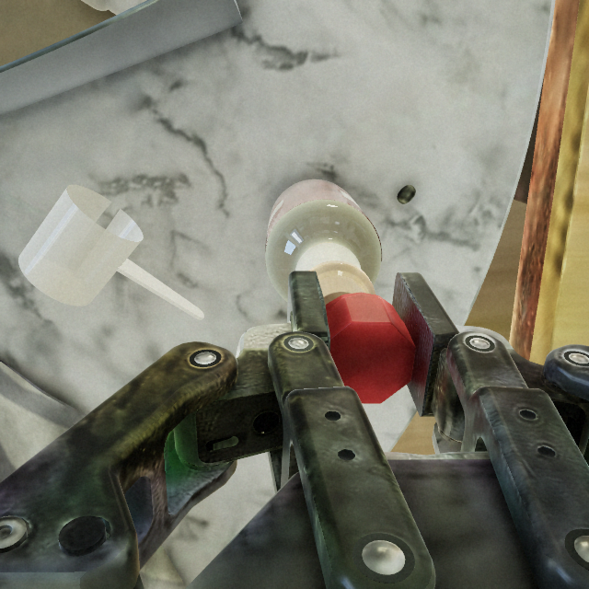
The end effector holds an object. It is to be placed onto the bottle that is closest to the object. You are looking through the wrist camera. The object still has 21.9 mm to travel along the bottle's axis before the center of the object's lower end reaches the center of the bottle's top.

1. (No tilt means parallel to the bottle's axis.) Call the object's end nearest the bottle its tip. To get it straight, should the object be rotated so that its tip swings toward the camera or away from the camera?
Away from the camera

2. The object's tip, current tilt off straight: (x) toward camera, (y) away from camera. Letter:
x

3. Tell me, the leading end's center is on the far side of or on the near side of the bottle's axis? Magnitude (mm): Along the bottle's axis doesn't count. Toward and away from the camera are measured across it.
Near side, 3 mm

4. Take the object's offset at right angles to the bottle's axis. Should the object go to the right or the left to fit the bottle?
It should go to the left.

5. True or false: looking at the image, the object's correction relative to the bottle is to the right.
False

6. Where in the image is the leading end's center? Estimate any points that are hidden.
[356, 333]

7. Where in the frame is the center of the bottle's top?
[340, 320]

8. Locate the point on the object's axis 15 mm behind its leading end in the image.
[366, 365]

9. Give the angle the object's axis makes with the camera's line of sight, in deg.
31.8°

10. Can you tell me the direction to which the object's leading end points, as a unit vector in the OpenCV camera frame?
[-0.07, -0.45, 0.89]

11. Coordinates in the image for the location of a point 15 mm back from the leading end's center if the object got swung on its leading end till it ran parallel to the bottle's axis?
[363, 354]

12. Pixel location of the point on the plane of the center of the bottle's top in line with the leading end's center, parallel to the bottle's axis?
[348, 308]
